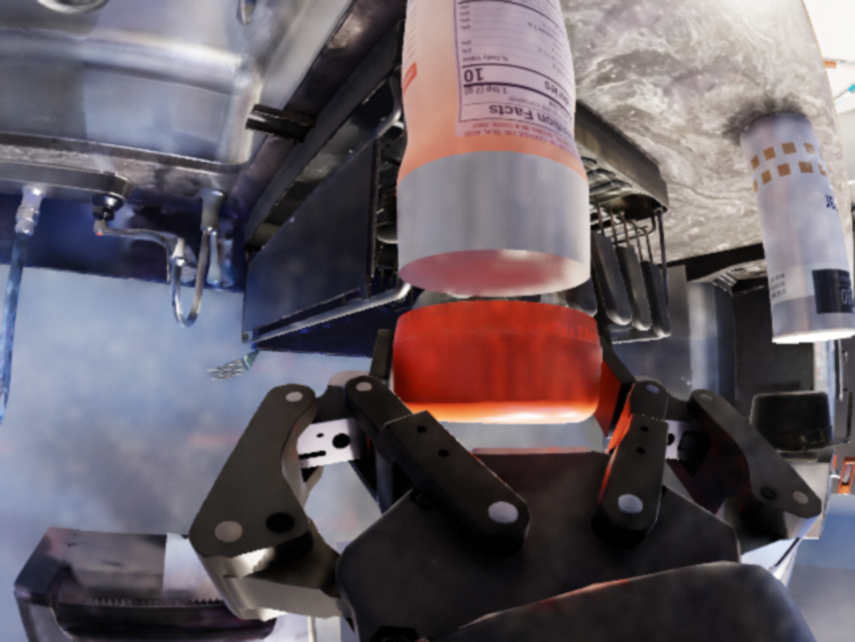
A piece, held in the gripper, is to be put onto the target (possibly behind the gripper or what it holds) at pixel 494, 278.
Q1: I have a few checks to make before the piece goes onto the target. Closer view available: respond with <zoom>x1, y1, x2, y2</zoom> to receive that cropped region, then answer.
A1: <zoom>280, 160, 660, 540</zoom>
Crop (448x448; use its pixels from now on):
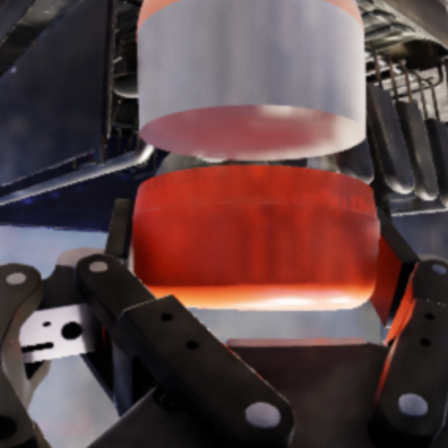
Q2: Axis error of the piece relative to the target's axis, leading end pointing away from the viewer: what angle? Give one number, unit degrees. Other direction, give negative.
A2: +4
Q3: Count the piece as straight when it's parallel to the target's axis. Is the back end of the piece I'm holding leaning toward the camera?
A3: Yes.
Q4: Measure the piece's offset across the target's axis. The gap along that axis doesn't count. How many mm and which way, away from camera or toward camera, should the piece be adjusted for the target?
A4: 9 mm toward the camera.
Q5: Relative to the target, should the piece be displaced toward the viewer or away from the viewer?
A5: Toward the viewer
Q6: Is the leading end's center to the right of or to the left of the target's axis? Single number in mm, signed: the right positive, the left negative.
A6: +1
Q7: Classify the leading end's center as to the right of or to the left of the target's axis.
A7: right
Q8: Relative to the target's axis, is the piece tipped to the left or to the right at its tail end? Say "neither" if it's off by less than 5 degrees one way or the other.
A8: neither
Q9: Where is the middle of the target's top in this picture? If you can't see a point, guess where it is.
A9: (252, 139)
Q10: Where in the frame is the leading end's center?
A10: (255, 194)
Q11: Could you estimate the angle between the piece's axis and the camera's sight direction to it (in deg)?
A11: 78
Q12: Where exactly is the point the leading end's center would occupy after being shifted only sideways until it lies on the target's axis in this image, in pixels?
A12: (252, 190)
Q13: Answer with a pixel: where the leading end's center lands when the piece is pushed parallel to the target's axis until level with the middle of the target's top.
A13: (255, 146)
